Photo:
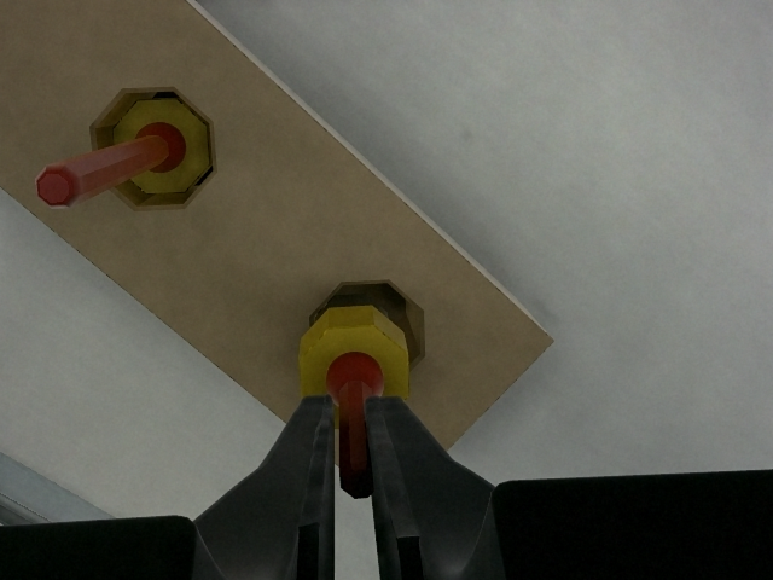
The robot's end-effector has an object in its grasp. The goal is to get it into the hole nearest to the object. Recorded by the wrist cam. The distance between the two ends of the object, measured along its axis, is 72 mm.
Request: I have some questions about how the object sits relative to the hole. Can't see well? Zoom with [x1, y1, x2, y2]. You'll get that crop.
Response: [230, 210, 470, 450]
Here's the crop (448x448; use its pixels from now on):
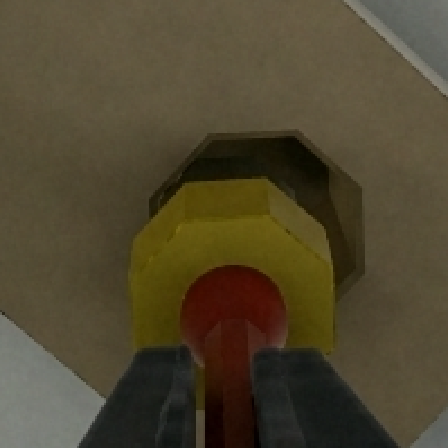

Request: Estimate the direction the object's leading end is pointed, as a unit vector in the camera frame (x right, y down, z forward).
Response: [-0.05, -0.28, 0.96]

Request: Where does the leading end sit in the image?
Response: (228, 220)

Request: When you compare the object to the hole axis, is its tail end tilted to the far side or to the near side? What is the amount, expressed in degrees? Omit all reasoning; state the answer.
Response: 3 degrees to the far side

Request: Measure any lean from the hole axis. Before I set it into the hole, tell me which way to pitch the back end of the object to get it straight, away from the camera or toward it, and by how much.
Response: Toward the camera by 3°

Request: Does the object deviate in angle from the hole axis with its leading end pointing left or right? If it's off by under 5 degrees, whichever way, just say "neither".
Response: neither

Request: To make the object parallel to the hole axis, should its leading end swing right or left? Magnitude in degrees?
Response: 1 degree left

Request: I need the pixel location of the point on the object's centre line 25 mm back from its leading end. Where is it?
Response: (232, 297)

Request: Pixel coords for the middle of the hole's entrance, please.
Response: (257, 236)

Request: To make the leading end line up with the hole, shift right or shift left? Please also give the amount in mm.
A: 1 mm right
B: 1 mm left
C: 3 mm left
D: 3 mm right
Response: D

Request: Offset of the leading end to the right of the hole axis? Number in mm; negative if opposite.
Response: -3

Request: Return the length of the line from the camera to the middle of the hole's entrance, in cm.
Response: 20.5 cm

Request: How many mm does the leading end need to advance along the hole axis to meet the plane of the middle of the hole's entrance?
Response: 2 mm

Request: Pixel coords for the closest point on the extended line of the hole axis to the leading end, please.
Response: (258, 241)

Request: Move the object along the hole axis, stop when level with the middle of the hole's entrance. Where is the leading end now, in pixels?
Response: (228, 215)

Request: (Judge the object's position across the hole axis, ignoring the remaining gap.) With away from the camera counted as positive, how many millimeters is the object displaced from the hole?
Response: -3 mm

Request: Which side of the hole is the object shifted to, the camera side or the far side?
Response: The camera side, 3 mm.
